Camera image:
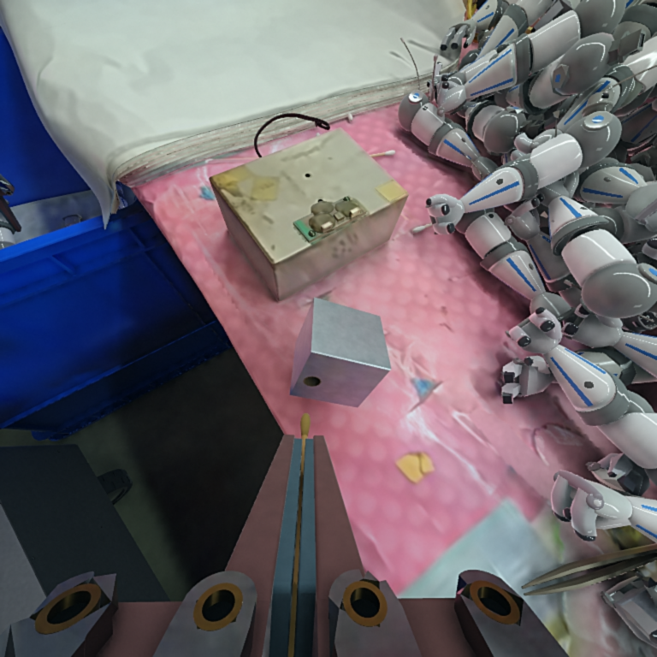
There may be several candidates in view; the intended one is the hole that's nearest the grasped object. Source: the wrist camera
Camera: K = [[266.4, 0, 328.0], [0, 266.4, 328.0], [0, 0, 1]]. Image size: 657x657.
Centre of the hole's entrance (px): (312, 381)
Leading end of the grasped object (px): (306, 414)
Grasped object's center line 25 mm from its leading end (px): (302, 459)
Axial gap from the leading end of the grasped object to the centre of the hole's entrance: 15.7 mm
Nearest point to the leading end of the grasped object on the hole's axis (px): (311, 408)
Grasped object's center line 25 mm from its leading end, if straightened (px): (302, 467)
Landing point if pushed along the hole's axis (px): (307, 387)

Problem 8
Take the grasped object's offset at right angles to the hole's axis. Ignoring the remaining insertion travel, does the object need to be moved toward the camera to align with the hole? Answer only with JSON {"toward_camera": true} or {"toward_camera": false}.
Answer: {"toward_camera": true}

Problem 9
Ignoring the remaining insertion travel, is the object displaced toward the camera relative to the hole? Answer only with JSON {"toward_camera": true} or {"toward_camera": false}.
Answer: {"toward_camera": false}

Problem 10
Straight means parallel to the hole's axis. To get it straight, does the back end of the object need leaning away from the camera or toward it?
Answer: Away from the camera

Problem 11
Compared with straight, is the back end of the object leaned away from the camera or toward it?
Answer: Toward the camera
